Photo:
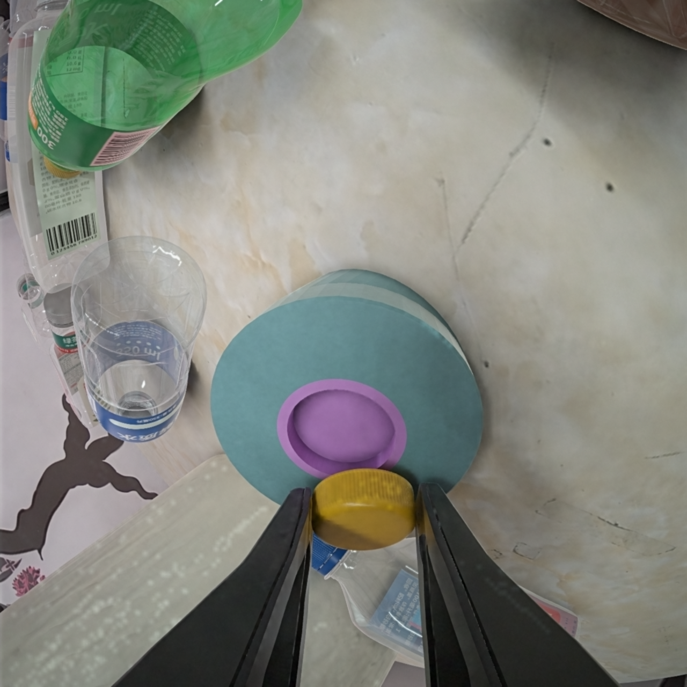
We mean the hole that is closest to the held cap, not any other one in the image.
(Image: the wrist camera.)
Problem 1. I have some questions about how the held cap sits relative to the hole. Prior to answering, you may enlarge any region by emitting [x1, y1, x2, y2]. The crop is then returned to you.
[230, 330, 510, 610]
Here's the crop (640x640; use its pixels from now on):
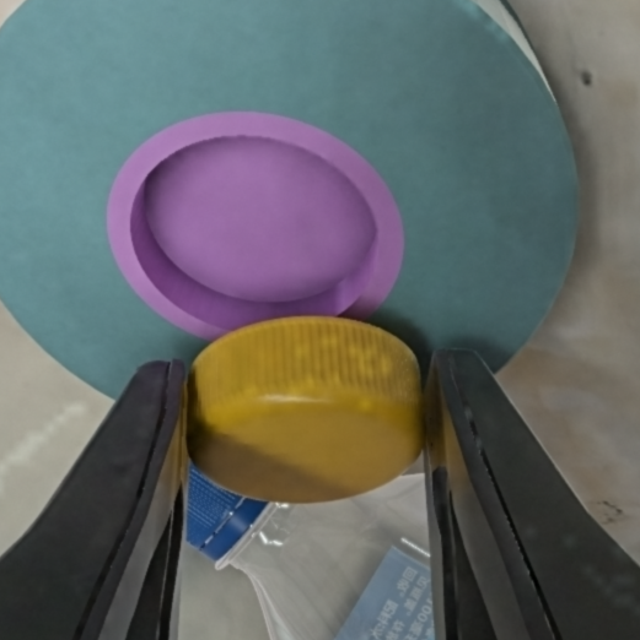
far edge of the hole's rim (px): x=240, y=332
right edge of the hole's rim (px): x=376, y=263

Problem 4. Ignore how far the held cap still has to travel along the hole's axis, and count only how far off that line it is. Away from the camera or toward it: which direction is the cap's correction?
Toward the camera.
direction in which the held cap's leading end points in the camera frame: [0.00, -0.51, 0.86]

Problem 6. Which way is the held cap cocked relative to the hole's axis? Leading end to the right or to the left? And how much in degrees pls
8° left
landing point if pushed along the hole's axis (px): x=308, y=352

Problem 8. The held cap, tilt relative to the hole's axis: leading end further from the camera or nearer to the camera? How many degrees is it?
8° nearer

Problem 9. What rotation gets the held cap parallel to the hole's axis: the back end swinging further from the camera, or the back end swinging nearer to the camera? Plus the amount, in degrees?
8° nearer
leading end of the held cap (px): x=303, y=385
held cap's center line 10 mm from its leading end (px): x=306, y=451
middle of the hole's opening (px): x=252, y=244
